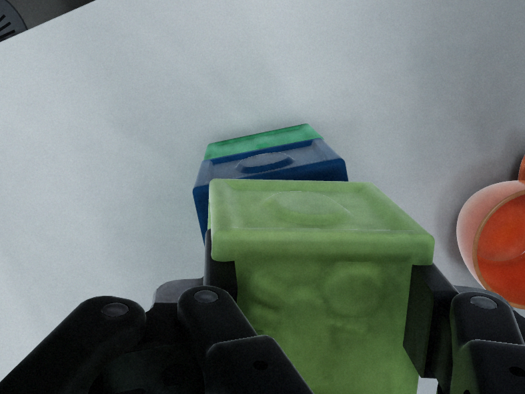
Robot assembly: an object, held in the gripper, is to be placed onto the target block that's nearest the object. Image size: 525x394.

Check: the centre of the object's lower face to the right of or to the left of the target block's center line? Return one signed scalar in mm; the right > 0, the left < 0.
0.8
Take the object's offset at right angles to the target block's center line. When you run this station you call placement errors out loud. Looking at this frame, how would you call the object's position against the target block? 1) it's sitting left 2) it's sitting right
2
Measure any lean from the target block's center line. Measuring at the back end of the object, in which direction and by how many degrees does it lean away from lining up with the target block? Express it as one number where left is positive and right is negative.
-3°
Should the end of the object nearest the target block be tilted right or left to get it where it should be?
right
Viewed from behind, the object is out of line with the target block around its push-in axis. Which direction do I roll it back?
Counterclockwise
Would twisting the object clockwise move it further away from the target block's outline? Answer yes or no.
Yes
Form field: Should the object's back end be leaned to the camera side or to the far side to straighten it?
The back end should be leaned 3° to the camera side.
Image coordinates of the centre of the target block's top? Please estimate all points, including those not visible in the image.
(281, 248)
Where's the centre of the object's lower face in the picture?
(286, 256)
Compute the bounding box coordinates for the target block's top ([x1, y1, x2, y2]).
[190, 158, 370, 332]
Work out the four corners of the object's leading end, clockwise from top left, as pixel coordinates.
(208, 176), (373, 181), (359, 330), (203, 327)
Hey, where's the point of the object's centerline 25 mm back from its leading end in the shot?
(298, 287)
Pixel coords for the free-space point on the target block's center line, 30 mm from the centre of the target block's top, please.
(289, 280)
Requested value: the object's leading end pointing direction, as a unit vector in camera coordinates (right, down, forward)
[-0.01, -0.22, 0.98]
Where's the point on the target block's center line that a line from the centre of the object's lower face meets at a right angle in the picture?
(283, 256)
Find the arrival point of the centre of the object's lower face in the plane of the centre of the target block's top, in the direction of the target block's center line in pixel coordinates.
(284, 248)
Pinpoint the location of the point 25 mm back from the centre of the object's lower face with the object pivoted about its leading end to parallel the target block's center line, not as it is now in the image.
(293, 284)
